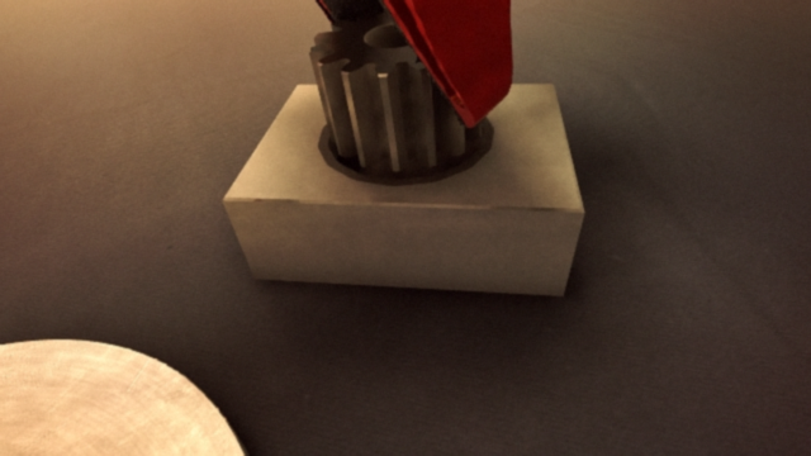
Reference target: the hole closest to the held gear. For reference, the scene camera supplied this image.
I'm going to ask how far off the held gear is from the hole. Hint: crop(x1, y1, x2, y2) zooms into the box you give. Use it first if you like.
crop(270, 0, 550, 280)
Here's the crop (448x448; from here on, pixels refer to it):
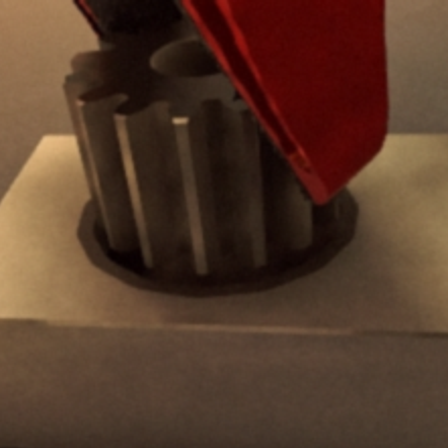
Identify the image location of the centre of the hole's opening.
(216,212)
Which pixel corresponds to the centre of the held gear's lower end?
(219,201)
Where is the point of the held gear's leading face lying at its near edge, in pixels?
(224,275)
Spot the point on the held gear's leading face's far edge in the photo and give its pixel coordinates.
(215,143)
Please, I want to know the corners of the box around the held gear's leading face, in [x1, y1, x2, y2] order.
[98, 142, 343, 275]
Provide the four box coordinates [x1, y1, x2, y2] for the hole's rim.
[94, 155, 340, 286]
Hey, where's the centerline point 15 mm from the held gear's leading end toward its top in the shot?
(209,119)
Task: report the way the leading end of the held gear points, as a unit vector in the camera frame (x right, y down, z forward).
[0.10, 0.72, 0.69]
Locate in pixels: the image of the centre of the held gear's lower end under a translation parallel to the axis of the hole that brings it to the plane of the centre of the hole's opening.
(220,218)
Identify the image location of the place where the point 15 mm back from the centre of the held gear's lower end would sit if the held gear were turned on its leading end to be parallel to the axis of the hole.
(213,118)
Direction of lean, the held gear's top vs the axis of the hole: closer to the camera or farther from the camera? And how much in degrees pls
1° closer
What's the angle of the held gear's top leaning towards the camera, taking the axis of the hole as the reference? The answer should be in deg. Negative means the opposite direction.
1
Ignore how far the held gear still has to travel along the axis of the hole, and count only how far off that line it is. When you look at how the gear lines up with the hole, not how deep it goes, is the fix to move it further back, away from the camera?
Yes
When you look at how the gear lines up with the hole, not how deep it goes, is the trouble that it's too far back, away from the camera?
No
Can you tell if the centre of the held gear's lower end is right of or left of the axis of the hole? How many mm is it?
0.6 mm right
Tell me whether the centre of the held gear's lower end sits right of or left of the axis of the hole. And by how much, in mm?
0.6 mm right
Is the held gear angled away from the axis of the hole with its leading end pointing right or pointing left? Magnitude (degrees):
3° right
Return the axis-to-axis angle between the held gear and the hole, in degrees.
3
